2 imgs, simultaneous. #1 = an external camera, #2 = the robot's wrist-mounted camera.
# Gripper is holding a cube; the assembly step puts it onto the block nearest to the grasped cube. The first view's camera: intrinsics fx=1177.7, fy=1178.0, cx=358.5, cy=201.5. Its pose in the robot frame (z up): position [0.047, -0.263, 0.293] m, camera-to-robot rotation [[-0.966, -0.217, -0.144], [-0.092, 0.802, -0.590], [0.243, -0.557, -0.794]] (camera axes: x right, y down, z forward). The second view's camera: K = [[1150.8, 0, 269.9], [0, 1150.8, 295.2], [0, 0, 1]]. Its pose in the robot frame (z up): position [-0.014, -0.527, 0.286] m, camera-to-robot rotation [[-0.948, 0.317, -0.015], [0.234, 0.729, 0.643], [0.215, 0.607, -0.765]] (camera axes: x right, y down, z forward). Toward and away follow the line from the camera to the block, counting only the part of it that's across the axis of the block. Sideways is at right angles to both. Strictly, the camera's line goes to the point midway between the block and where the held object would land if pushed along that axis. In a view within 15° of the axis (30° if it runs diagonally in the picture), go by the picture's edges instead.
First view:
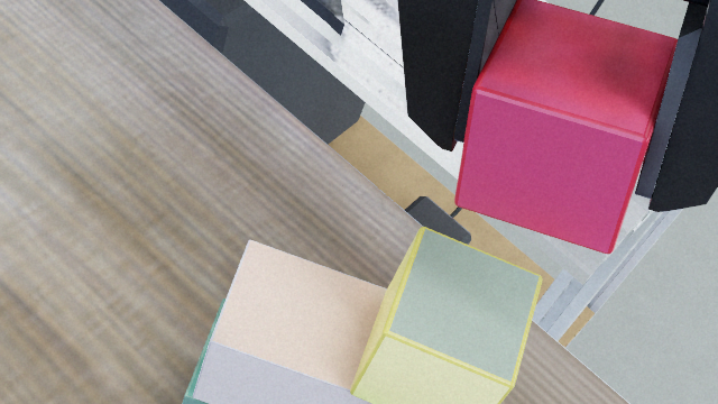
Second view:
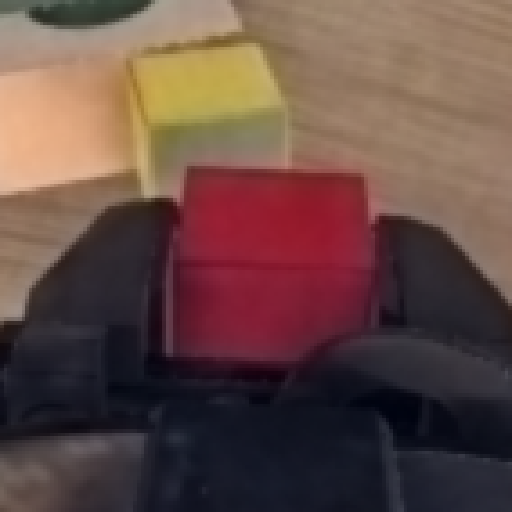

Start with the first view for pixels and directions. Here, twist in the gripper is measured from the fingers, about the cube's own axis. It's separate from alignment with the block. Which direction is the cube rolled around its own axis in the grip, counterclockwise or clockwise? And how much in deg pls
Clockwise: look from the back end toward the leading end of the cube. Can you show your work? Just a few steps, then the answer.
Across its leading end, its midline runs from (475, 157) to (628, 205)
Square in the fingers, that would run from (474, 158) to (628, 204)
So it's rolled about 0°
Answer: 0°

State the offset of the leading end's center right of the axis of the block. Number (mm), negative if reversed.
0.8

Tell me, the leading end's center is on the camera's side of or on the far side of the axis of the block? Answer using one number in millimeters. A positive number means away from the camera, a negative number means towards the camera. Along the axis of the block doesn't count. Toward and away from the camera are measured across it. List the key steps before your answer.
The first view: leading end at (550, 181), block at (466, 302)
The second view: leading end at (271, 238), block at (221, 180)
Let g be the gap along the axis, d the offset away from the first view's camera, and s the offset to the right in the first view
s ≈ 0.8 mm
In the first view it looks 28.3 mm out along the axis: 0.58 g + 0.81 d = 28.3
In the second view it looks 12.6 mm out along the axis: 0.56 g - 0.75 d + 0.37 s = 12.6
Solving: g = 35.1 mm, d = 9.8 mm
Answer: 9.8

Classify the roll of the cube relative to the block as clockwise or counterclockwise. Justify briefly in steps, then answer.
Across its leading end, its midline runs from (475, 157) to (628, 205)
Matched to the block, that would run from (473, 161) to (629, 200)
So it's rolled about 5° clockwise
Answer: Clockwise

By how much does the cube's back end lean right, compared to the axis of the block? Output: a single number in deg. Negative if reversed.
-13

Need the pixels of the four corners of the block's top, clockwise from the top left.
(421, 222), (545, 274), (515, 388), (381, 332)

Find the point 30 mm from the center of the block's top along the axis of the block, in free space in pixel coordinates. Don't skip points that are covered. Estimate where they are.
(516, 225)

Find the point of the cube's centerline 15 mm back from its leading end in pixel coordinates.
(564, 124)

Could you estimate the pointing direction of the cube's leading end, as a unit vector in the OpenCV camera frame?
[-0.05, 0.67, 0.74]

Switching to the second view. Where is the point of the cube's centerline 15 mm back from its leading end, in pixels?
(271, 287)

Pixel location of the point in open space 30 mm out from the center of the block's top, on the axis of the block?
(251, 266)

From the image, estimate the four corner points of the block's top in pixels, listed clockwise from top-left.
(142, 125), (290, 106), (292, 229), (156, 249)

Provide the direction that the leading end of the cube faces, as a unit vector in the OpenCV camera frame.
[0.01, -0.57, 0.82]

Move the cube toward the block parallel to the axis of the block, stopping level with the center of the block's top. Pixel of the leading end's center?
(233, 138)

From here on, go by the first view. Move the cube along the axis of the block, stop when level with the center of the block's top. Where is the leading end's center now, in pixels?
(490, 273)

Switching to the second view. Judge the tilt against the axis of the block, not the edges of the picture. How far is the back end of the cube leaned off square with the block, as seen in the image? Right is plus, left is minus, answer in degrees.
-12°

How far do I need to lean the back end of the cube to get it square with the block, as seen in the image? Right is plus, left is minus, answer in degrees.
12°

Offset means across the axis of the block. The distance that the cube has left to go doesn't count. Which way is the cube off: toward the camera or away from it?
Toward the camera, 8.3 mm.

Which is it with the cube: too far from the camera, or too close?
Too close to the camera, 8.3 mm.
